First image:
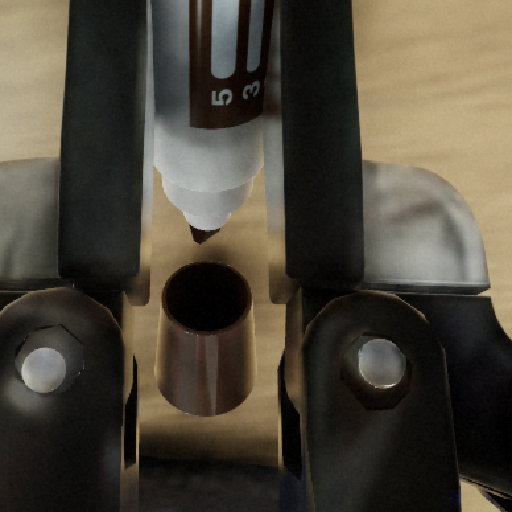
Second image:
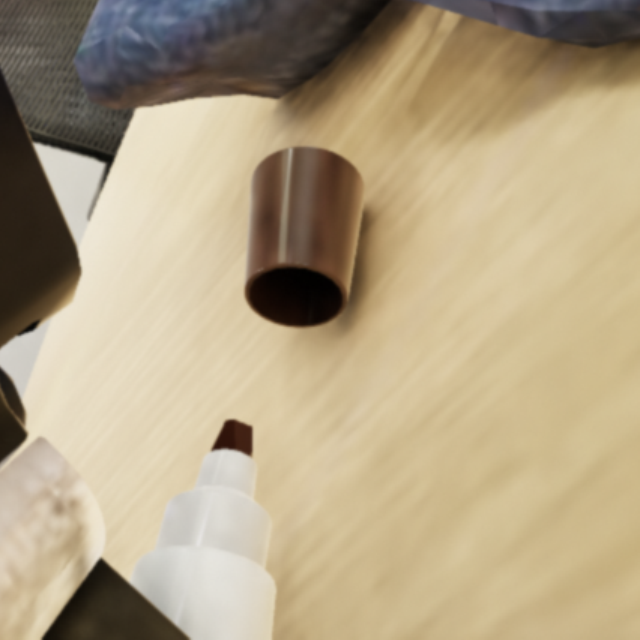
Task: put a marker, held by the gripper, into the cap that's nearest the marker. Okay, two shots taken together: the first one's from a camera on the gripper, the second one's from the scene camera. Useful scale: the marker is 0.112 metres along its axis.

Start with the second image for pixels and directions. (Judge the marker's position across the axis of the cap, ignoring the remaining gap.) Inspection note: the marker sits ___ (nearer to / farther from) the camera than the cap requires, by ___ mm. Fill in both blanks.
Nearer to, 2.5 mm
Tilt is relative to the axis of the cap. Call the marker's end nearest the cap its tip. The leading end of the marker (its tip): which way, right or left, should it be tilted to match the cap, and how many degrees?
Left, 3°
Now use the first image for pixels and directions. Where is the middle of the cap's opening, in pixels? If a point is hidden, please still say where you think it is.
(206, 296)
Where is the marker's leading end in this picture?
(208, 237)
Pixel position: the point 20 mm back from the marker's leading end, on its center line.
(211, 146)
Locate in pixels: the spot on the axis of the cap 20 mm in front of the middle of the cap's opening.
(207, 218)
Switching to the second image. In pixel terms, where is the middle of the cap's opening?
(296, 297)
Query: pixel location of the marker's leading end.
(242, 419)
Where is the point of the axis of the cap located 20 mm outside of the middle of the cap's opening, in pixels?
(282, 416)
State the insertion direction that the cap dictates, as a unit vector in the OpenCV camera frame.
[0.04, -0.72, 0.70]
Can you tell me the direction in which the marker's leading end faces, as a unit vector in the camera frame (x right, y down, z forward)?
[0.09, -0.69, 0.71]
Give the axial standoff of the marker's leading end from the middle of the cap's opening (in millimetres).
22.5
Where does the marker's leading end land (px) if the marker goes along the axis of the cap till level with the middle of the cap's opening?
(262, 282)
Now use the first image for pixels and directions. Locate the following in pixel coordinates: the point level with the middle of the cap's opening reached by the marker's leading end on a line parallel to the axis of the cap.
(207, 325)
